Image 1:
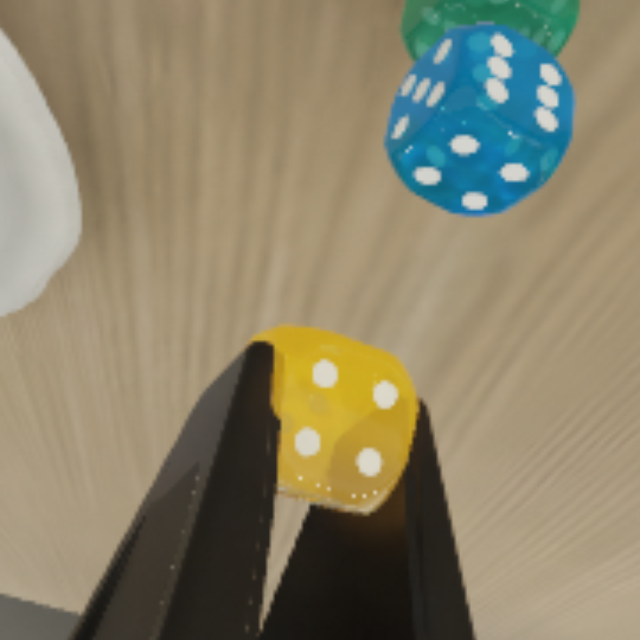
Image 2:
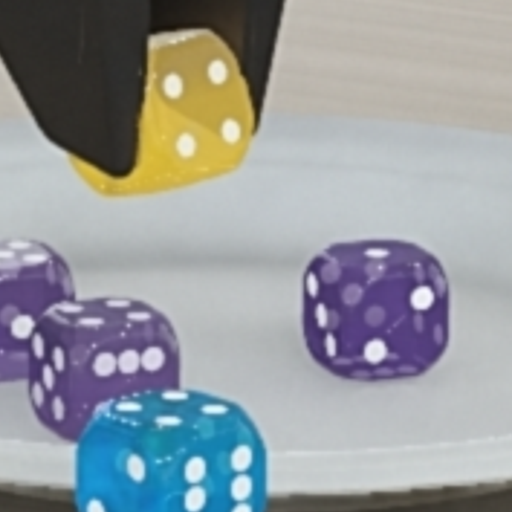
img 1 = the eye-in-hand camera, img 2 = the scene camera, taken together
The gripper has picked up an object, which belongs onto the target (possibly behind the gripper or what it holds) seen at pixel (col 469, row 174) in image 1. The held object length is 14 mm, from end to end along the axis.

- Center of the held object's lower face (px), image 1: x=331, y=348
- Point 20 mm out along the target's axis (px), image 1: x=445, y=348
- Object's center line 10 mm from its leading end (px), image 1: x=305, y=452
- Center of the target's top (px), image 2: x=172, y=407
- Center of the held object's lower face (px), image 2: x=171, y=182
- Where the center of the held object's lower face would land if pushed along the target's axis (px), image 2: x=168, y=376
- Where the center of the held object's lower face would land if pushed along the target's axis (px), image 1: x=366, y=185
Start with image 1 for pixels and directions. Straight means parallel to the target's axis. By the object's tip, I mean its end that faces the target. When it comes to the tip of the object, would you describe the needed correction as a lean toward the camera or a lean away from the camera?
Away
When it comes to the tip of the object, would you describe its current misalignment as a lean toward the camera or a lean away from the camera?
Toward
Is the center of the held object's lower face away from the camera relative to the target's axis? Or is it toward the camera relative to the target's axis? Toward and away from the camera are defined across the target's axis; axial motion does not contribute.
Away
